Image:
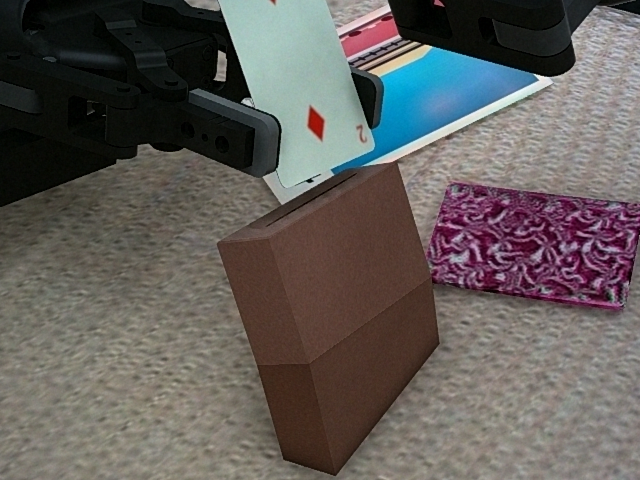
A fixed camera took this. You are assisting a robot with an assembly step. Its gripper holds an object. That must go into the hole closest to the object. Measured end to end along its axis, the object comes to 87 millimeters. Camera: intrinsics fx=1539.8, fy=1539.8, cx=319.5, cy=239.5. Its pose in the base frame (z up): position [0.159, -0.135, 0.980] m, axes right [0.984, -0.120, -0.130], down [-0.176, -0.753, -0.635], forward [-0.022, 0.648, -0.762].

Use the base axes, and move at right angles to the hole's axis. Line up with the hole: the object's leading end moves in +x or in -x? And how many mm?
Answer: -x, 10.3 mm
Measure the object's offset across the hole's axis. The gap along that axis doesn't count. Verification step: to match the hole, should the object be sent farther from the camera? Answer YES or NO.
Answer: YES
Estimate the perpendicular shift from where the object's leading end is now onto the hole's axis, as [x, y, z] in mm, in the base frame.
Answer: [-10.3, 7.5, -7.1]
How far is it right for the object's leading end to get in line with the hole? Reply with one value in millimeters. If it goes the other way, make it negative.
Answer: -10.0
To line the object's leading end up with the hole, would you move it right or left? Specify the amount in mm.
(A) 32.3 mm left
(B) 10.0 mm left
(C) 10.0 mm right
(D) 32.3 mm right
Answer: B
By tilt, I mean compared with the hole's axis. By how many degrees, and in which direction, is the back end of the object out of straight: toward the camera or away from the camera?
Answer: 6.8°, away from the camera
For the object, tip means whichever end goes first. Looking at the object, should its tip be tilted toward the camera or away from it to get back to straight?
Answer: away
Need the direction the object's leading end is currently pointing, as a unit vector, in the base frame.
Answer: [0.16, -0.67, -0.72]
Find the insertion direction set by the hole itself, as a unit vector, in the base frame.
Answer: [0.12, -0.59, -0.80]
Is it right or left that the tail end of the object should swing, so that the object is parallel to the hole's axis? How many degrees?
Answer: Right, 1.9°
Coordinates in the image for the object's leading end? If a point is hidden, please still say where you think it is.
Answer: (331, 168)
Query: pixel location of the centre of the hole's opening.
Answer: (312, 199)
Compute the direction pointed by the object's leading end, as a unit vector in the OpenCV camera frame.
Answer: [0.33, 0.94, 0.11]
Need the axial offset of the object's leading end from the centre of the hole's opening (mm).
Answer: 11.0 mm
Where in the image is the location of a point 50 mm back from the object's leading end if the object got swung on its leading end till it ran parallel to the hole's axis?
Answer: (290, 37)
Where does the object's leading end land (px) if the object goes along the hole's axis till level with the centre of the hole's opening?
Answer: (340, 196)
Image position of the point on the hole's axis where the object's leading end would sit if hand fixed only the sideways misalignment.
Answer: (304, 171)
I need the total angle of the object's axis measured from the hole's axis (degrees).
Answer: 7.0°
